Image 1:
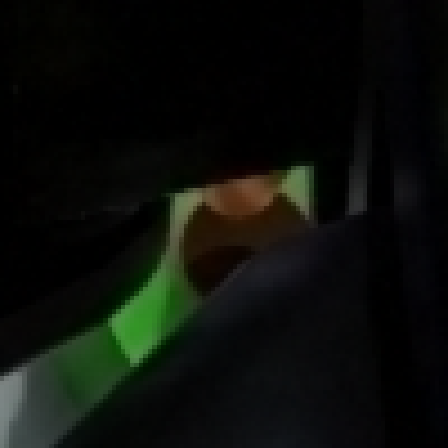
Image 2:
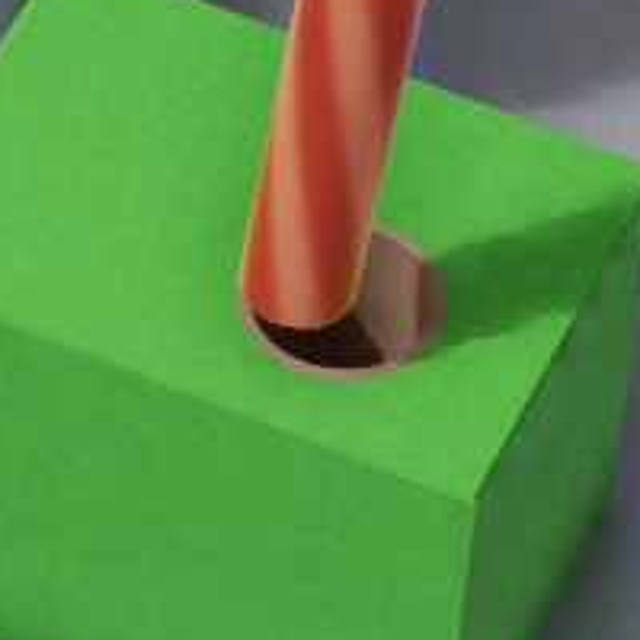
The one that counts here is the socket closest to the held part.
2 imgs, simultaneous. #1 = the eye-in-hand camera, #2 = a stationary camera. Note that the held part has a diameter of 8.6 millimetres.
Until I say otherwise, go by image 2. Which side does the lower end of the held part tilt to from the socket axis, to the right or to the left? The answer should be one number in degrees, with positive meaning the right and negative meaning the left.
-6

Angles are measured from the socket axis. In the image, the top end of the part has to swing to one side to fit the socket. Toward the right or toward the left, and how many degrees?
Toward the left, 6°

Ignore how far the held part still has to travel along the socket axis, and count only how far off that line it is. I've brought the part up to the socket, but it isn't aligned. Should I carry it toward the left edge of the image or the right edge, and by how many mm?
The right edge, 3.4 mm

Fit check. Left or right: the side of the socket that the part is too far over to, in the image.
Left

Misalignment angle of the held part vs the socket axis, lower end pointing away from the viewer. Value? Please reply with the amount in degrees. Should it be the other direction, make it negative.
-8

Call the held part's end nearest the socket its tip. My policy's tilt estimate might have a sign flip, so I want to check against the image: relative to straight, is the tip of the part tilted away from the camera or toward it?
The tip is tilted toward the camera.

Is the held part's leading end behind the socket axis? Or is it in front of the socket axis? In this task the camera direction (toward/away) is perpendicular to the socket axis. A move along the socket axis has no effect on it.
In front

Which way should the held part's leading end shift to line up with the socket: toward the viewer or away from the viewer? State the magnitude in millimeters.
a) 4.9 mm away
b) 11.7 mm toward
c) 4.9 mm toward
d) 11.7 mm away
a

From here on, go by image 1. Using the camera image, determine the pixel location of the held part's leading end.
[236, 174]

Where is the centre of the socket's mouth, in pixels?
[249, 250]

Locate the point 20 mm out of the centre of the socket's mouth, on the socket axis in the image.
[264, 181]

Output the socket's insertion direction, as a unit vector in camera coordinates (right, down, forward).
[0.01, 0.50, 0.86]

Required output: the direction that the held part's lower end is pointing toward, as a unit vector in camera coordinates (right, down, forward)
[-0.03, 0.35, 0.94]

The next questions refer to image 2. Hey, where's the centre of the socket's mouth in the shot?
[341, 297]

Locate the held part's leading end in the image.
[296, 289]

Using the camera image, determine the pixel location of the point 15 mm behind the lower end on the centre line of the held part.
[330, 134]

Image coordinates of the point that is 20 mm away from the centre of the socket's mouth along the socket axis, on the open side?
[357, 116]

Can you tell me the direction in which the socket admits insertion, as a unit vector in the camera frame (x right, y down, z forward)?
[-0.03, 0.60, 0.80]

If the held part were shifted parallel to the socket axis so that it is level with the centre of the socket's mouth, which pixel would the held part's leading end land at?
[291, 344]

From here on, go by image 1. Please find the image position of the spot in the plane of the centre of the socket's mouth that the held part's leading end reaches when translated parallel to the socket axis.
[232, 195]
